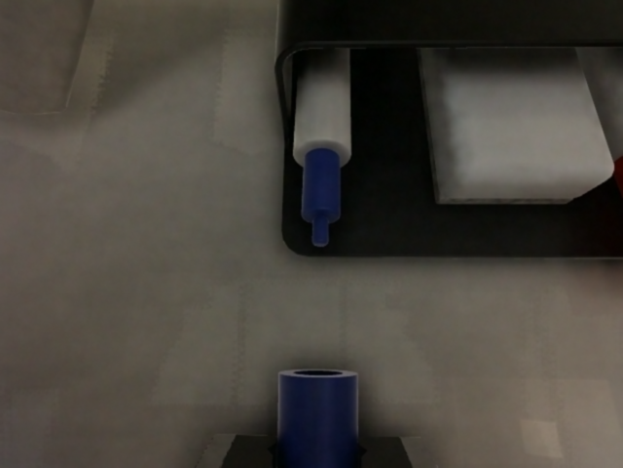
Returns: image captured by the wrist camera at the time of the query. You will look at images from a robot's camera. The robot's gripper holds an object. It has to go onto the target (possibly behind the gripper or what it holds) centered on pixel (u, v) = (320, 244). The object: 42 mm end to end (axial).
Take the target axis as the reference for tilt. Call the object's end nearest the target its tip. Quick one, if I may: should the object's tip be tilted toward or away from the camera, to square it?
Away
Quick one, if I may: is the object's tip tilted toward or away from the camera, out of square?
Toward
